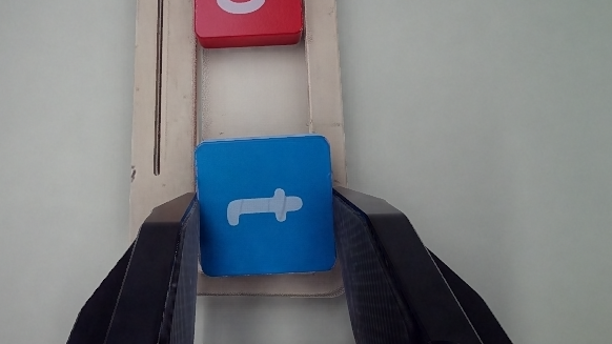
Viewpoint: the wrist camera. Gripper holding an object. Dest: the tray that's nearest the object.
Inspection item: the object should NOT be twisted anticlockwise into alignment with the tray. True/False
True
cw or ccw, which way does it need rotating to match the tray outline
cw
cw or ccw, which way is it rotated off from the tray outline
ccw
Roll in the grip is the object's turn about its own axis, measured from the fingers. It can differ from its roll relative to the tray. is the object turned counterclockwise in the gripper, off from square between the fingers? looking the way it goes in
yes
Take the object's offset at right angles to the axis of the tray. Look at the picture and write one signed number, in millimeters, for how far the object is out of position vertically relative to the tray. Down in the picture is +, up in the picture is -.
+14.2 mm
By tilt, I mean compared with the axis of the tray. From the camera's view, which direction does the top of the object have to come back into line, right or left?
Left
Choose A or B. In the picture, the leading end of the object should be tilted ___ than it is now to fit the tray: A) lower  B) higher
A
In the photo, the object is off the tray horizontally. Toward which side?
The right side
